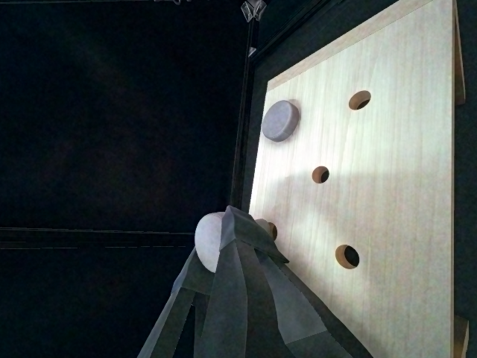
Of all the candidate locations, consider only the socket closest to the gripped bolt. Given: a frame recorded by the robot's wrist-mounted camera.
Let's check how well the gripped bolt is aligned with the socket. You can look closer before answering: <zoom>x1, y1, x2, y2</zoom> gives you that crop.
<zoom>210, 170, 310, 270</zoom>
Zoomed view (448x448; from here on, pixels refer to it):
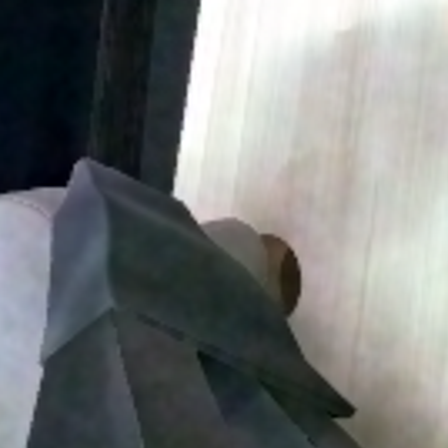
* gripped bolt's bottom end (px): [234, 258]
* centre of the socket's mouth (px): [267, 279]
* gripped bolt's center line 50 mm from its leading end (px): [34, 318]
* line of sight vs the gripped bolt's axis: 33.8 degrees
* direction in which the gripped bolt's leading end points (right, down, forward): [0.64, 0.05, 0.77]
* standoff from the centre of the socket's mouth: 6.6 mm
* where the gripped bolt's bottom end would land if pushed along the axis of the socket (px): [259, 259]
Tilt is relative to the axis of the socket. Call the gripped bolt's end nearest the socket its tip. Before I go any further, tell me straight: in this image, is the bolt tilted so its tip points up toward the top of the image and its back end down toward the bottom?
Yes
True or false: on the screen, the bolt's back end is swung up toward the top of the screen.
False
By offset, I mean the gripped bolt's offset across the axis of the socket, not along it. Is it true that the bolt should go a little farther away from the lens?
No
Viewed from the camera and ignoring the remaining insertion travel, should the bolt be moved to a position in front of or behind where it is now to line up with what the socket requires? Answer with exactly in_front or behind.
in_front
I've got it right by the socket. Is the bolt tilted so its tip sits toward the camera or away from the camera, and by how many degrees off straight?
Tip away from the camera, 12.6°
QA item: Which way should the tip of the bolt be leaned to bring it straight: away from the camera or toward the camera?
The tip should be leaned 12.6° toward the camera.
